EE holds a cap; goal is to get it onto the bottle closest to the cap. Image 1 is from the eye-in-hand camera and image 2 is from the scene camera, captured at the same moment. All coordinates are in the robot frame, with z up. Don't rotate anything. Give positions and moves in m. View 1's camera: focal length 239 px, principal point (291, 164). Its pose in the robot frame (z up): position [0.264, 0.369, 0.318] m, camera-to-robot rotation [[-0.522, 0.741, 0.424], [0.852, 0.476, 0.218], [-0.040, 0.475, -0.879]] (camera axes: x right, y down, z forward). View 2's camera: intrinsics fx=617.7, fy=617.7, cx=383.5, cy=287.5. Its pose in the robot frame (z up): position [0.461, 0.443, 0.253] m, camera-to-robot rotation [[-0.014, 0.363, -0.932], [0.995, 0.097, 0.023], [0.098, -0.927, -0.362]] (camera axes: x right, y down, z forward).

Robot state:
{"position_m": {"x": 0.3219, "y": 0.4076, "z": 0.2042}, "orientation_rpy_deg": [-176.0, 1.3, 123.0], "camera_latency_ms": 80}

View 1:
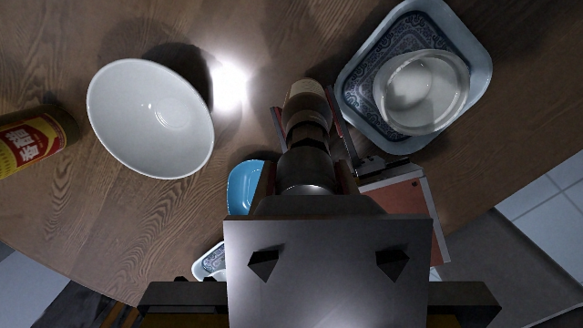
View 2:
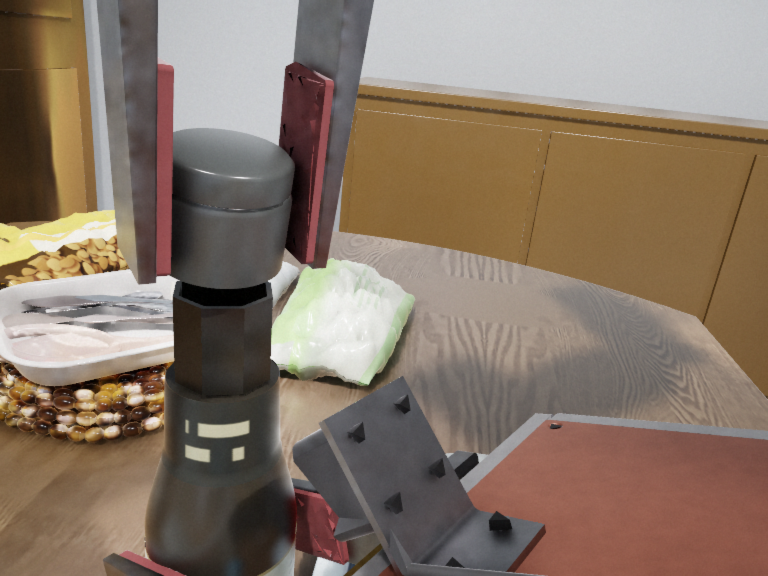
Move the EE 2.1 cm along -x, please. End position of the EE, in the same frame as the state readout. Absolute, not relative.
{"x": 0.3009, "y": 0.4076, "z": 0.2042}
